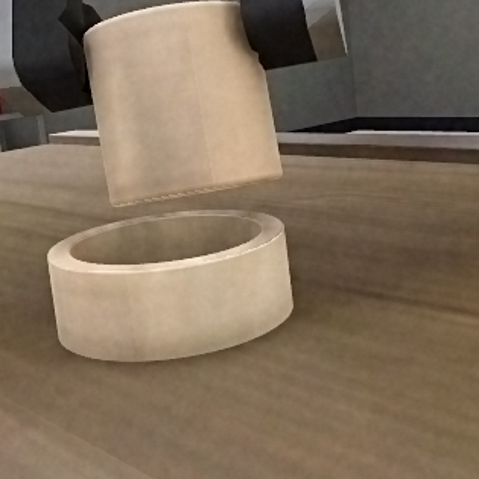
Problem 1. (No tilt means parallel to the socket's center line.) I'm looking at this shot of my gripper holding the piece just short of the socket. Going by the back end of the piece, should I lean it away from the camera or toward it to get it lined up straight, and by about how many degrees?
Toward the camera, 11°
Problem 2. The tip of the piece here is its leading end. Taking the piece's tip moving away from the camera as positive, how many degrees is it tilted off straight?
-11°
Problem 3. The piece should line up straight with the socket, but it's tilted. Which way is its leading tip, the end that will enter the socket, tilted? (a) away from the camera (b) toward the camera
b
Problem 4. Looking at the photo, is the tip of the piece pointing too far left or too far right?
It's pointing too far right.
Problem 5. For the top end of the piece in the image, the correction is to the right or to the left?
right
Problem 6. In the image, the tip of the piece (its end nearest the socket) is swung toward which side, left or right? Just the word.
right
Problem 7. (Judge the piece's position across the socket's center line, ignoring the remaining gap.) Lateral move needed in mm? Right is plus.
-6.1 mm
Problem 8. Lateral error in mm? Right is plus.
6.1 mm
